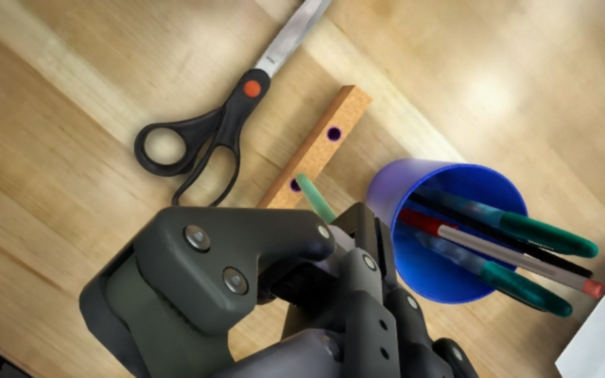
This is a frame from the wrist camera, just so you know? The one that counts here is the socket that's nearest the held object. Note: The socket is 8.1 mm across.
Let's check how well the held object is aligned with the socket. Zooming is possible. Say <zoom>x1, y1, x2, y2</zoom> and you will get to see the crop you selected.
<zoom>250, 130, 350, 230</zoom>
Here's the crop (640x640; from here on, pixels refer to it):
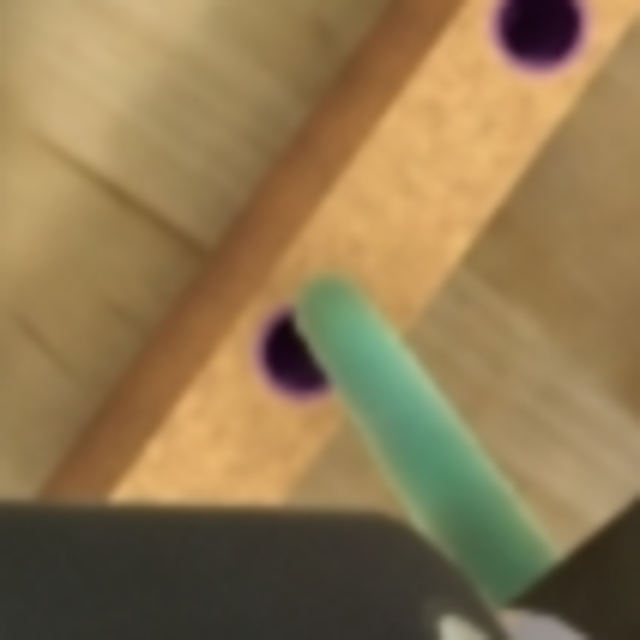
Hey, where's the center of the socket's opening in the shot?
[304, 351]
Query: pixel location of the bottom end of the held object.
[328, 307]
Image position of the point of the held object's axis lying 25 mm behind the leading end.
[362, 356]
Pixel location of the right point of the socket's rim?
[344, 350]
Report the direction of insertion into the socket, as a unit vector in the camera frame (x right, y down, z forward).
[-0.12, -0.19, 0.97]
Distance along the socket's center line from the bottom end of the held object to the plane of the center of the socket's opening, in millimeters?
Unclear from nearly end-on: probably 0 to 27 mm. A side view would help.
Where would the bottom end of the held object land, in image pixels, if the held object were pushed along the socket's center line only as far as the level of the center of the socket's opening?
[325, 303]
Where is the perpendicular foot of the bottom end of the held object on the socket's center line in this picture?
[307, 356]
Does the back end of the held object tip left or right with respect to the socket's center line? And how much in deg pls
0.4 degrees right
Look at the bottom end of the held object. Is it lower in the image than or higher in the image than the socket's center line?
higher
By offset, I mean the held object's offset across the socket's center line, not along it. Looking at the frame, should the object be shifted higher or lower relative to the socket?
Lower
